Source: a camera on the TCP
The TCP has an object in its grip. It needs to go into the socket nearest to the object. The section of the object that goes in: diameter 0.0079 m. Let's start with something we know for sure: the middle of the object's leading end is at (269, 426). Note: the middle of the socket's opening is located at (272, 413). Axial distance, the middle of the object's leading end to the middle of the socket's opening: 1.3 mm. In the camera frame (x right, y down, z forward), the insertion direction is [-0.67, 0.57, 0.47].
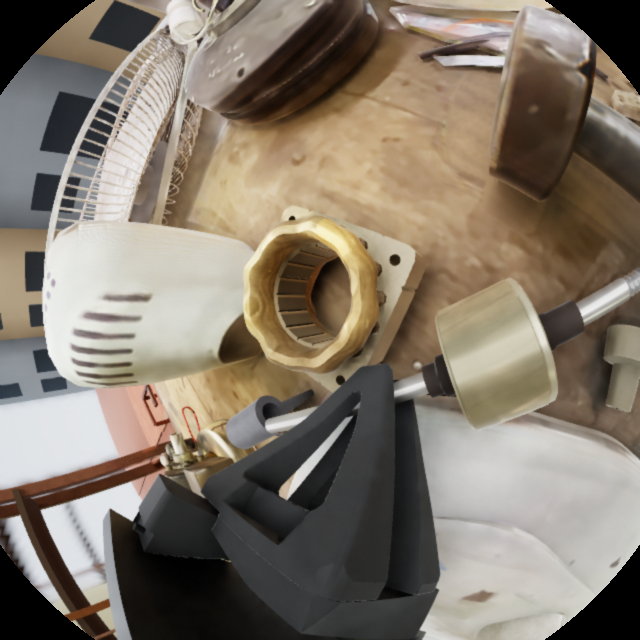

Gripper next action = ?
Tilt the object's rear end 11.5° up in the image, pivoting on its leading end. Move the object 5 mm up in the image and 8 mm farther from the camera. Then slide it straight in.

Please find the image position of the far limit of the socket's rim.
(280, 409)

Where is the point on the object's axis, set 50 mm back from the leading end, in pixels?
(350, 406)

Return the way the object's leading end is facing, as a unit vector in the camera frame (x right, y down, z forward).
[-0.76, 0.40, 0.51]

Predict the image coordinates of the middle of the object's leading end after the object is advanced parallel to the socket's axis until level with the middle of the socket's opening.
(268, 426)
